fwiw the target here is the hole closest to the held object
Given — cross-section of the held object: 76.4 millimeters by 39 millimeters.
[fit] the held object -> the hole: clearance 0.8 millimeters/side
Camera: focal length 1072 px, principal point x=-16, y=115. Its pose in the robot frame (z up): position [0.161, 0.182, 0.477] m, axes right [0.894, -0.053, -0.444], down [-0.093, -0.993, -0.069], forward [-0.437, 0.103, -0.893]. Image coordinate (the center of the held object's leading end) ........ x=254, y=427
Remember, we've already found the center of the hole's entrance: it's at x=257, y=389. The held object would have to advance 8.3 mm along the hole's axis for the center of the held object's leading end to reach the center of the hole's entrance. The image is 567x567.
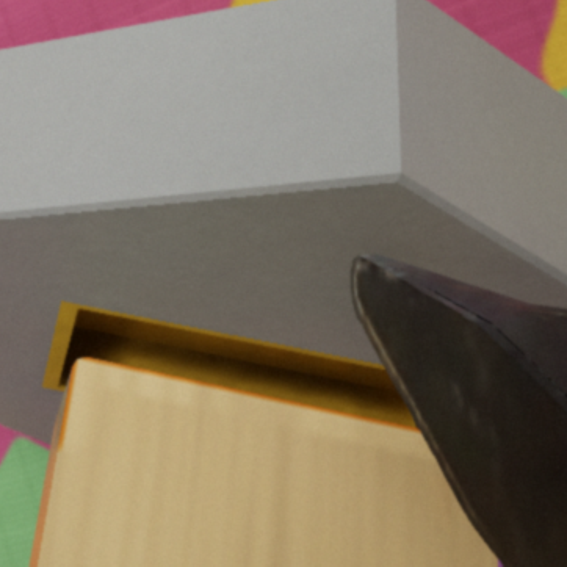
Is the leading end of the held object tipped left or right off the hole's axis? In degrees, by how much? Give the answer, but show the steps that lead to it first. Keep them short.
Leading end at x=254, y=427
20 mm back along its center line: x=246, y=531
If it were straight, that would be at x=249, y=530
The difference has a component of 2.9 px left
At about 5.55 px/mm, that's 2.9 / 5.55 = 0.5 mm
Its back end leans asin(0.5 / 20) = 1° that way, so its leading end points right
Answer: right, 1°

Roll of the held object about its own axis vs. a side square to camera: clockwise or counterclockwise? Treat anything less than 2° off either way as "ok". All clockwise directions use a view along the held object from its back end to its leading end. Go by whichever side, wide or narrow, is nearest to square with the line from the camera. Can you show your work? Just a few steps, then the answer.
Across its leading end, its midline runs from x=66, y=386 to x=449, y=470
Square to the camera, that would run from x=67, y=399 to x=461, y=458
So it's rolled about 12° clockwise
Answer: clockwise

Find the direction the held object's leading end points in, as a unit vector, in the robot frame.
[0.04, 0.87, -0.50]

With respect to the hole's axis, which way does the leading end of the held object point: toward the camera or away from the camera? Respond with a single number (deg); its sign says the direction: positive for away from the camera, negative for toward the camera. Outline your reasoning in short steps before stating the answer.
Leading end at x=254, y=427
20 mm back along its center line: x=246, y=531
If it were straight, that would be at x=249, y=530
The difference has a component of 1.9 px away from the camera
At about 1.6 px/mm, that's 1.9 / 1.6 = 1.2 mm
Its back end leans asin(1.2 / 20) = 3° that way, so its leading end points toward the camera
Answer: -3

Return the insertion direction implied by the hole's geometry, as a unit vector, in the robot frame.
[0.00, 0.84, -0.54]

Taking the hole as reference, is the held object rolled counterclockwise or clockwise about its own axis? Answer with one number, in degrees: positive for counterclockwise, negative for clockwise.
0

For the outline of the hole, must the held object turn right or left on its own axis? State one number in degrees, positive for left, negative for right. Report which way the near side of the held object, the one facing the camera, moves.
0

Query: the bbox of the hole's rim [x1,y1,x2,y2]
[57, 308, 497, 461]

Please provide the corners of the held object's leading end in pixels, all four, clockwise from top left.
x=76, y=353, x=492, y=443, x=412, y=492, x=58, y=414

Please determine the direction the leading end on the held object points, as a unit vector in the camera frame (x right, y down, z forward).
[0.21, -0.83, 0.52]

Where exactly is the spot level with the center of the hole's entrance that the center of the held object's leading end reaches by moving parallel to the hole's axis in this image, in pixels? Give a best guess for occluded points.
x=257, y=388
